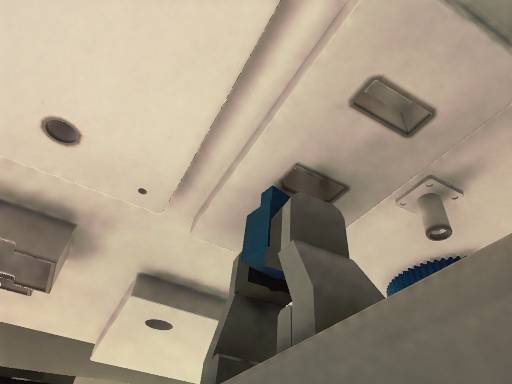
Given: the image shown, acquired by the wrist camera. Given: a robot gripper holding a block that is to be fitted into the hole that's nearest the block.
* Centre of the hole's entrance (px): [312, 187]
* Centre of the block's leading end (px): [283, 202]
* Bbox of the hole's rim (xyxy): [283, 166, 345, 203]
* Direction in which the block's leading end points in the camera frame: [0.09, -0.74, 0.67]
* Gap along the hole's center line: 3.6 mm
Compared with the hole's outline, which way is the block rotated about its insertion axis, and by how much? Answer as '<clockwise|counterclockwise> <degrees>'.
clockwise 11
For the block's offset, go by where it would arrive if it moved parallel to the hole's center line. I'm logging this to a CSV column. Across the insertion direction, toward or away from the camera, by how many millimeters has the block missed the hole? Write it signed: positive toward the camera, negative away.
-3.8
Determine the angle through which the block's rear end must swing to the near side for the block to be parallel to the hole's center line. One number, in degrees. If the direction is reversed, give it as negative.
0
